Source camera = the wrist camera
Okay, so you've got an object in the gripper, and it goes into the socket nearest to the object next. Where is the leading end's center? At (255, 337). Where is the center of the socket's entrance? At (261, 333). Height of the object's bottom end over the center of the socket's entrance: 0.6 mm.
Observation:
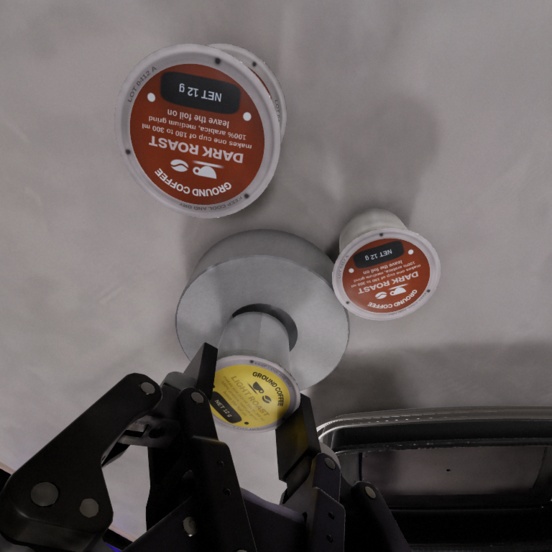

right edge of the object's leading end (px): (288, 342)
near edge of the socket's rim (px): (266, 304)
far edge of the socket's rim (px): (257, 360)
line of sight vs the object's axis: 39 degrees
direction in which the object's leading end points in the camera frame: [0.05, -0.50, 0.87]
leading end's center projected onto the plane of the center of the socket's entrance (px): (256, 337)
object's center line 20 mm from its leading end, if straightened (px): (251, 361)
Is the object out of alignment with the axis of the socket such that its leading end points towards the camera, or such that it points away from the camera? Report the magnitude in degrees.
0 degrees
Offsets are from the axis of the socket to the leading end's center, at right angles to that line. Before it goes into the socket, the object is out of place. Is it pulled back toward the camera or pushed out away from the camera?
Pushed out
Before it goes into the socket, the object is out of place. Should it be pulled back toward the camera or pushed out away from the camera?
Pulled back
